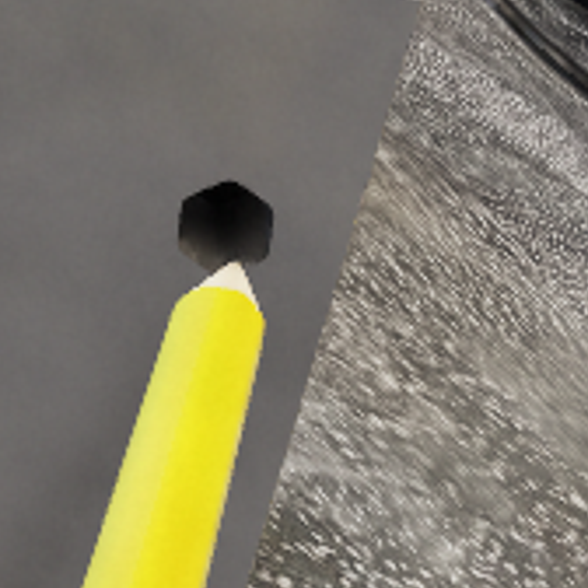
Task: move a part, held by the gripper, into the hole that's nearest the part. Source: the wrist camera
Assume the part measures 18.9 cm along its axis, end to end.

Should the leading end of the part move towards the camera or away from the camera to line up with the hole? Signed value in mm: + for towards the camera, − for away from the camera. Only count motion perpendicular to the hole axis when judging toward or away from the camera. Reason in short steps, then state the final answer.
Leading end at (236, 261), hole at (225, 229)
Gap along the axis ≈ 10.8 mm
Pushed straight in, it lands at (233, 210)
Its miss has a component of 18.2 px towards the camera
Scale that way ≈ 11.33 px/mm
Offset = 18.2 / 11.33 = 1.6 mm
Final answer: -1.6

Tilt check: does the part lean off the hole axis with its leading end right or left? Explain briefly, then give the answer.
Leading end at (236, 261)
30 mm back along its center line: (192, 419)
If it were straight, that would be at (247, 432)
The difference has a component of 54.4 px left
At about 14.52 px/mm, that's 54.4 / 14.52 = 3.7 mm
Its back end leans asin(3.7 / 30) = 7° that way, so its leading end points right
Final answer: right

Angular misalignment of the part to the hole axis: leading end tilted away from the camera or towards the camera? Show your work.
If it were straight, the part would be seen about 23° from end-on
It's seen about 22° from end-on
Its back end leans 23 - 22 = 1° towards the camera, so its leading end points away from the camera
Final answer: away
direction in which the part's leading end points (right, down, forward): [0.08, -0.51, 0.86]
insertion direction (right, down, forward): [-0.04, -0.54, 0.84]
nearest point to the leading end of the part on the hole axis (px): (228, 280)
